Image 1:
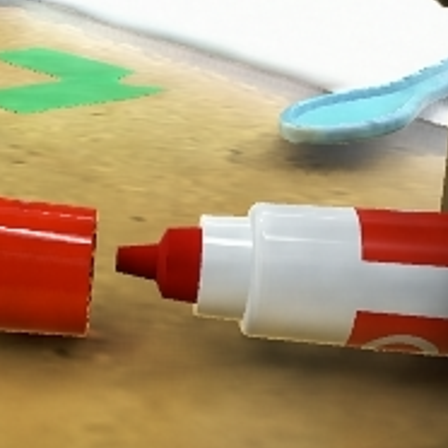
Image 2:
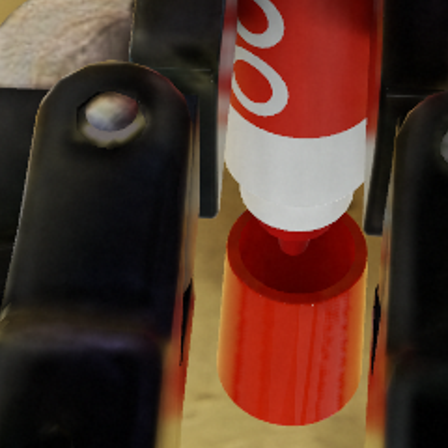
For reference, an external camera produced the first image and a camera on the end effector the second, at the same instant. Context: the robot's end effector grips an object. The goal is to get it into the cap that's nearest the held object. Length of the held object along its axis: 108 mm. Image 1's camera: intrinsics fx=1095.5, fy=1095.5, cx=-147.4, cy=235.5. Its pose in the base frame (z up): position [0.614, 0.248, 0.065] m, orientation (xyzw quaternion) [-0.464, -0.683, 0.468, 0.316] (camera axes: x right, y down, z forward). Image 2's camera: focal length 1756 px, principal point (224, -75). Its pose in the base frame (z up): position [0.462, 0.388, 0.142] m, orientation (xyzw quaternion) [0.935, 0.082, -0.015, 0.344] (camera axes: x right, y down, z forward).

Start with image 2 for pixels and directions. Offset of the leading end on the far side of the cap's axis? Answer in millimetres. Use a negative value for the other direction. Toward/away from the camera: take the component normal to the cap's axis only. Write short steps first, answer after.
Image 2: leading end at (293, 244), cap at (297, 247)
Image 1: leading end at (116, 259), cap at (92, 272)
Let g be the gap along the axis, d the offset away from image 2's camera, and s the offset to the right in image 2
s ≈ -0.4 mm
In image 2 it looks 0.3 mm out along the axis: 0.64 g + 0.77 d = 0.3
In image 1 it looks 2.8 mm out along the axis: 1.0 g + 0.01 d - 0.02 s = 2.8
Solving: g = 2.8 mm, d = -1.9 mm
Final answer: -1.9
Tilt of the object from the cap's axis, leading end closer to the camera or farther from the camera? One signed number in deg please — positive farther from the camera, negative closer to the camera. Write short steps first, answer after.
Leading end at (293, 244)
30 mm back along its center line: (303, 59)
If it were straight, that would be at (305, 57)
The difference has a component of 2.5 px closer to the camera
At about 6.79 px/mm, that's 2.5 / 6.79 = 0.4 mm
Its tail end leans asin(0.4 / 30) = 1° that way, so its leading end points farther from the camera
Final answer: 1
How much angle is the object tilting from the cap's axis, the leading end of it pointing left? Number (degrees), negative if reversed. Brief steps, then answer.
Leading end at (293, 244)
30 mm back along its center line: (303, 59)
If it were straight, that would be at (305, 57)
The difference has a component of 2.1 px left
At about 9.68 px/mm, that's 2.1 / 9.68 = 0.2 mm
Its tail end leans asin(0.2 / 30) = 0° that way
Final answer: 0
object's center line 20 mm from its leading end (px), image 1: (282, 271)
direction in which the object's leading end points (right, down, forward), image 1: [-0.97, -0.07, 0.23]
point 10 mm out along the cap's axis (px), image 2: (301, 189)
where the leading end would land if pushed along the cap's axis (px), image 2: (292, 260)
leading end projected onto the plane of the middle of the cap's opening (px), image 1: (93, 257)
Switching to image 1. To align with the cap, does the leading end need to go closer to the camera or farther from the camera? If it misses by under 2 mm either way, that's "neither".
neither
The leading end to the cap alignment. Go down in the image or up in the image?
down
